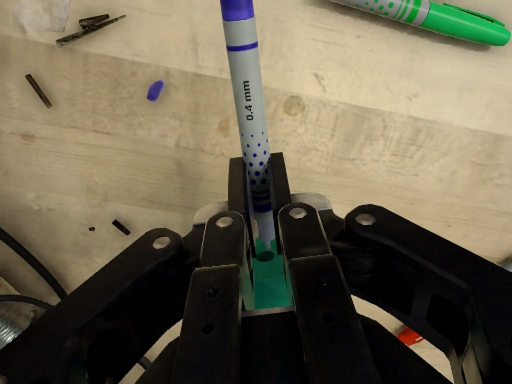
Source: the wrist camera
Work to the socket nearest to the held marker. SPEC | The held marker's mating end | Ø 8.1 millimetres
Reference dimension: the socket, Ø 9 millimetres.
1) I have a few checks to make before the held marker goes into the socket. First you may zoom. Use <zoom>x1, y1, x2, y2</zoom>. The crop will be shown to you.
<zoom>210, 180, 320, 290</zoom>
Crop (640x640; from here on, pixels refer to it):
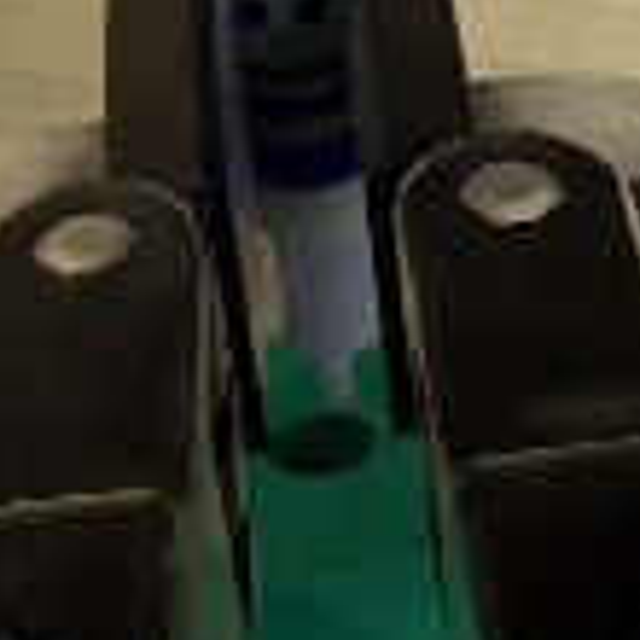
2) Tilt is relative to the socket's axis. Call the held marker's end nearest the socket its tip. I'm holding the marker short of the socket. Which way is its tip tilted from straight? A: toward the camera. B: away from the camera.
B
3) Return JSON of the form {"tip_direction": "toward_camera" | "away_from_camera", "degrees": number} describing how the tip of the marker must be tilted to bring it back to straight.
{"tip_direction": "toward_camera", "degrees": 8}
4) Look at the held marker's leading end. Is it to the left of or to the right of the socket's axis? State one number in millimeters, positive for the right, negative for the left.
+2.0
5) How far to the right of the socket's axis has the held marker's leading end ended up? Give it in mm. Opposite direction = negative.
+2.0
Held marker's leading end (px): (341, 402)
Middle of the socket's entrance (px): (320, 442)
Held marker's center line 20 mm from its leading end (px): (315, 206)
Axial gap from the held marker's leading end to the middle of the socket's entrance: 3.7 mm
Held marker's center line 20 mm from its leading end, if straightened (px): (319, 184)
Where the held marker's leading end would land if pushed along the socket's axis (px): (345, 440)
